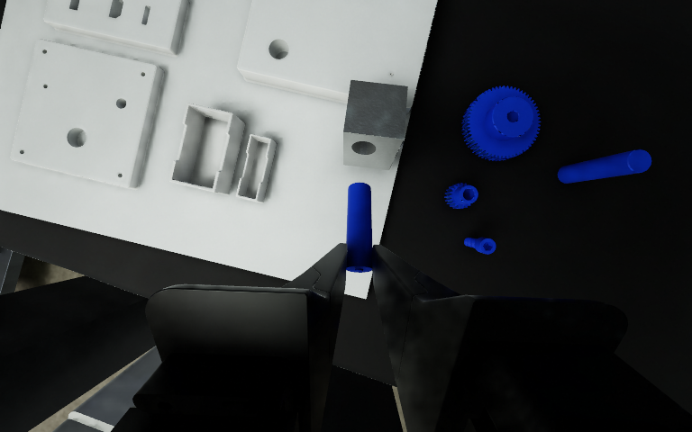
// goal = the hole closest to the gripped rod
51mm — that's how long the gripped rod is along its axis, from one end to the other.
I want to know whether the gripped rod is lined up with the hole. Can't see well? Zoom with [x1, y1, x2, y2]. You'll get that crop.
[270, 90, 490, 310]
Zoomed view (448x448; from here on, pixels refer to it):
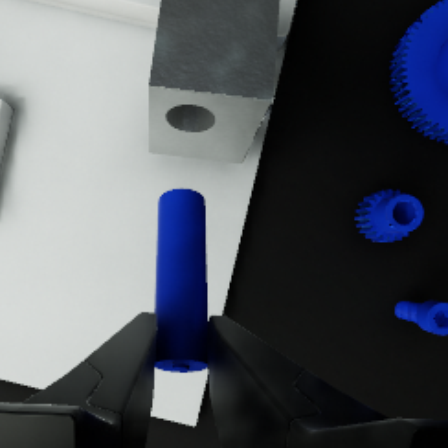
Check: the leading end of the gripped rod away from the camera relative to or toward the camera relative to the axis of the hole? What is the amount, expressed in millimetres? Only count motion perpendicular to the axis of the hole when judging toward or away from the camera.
toward, 9.8 mm
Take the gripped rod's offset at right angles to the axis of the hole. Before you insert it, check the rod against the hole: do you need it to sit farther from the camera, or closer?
Farther
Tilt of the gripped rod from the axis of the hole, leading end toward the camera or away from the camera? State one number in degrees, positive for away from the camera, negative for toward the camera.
13
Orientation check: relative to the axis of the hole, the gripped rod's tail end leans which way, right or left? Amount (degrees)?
right, 5°
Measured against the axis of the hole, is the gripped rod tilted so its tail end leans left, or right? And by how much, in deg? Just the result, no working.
right, 5°
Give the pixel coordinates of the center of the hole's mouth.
(190, 119)
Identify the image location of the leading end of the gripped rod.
(181, 200)
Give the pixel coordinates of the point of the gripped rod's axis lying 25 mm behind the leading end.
(181, 276)
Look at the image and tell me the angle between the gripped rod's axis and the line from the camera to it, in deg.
56°
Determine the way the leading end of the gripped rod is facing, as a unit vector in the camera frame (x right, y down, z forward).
[0.03, -0.89, 0.45]
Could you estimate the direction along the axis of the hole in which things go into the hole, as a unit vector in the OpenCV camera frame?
[0.12, -0.97, 0.22]
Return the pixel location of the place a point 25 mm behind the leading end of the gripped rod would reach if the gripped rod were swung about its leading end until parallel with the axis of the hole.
(172, 281)
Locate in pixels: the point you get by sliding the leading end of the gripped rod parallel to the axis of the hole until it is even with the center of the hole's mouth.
(193, 102)
